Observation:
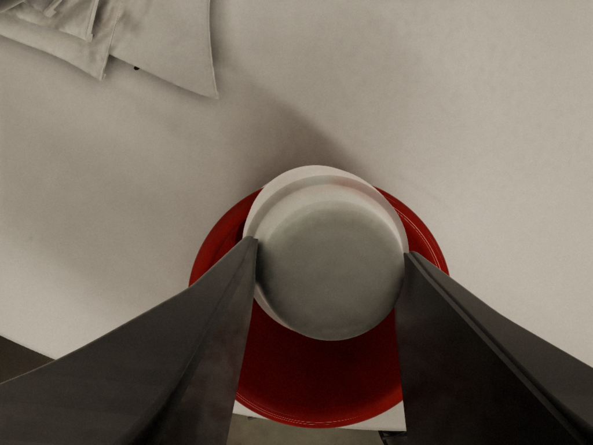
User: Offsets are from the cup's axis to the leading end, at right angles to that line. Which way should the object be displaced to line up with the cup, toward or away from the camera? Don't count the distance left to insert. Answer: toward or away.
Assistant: away
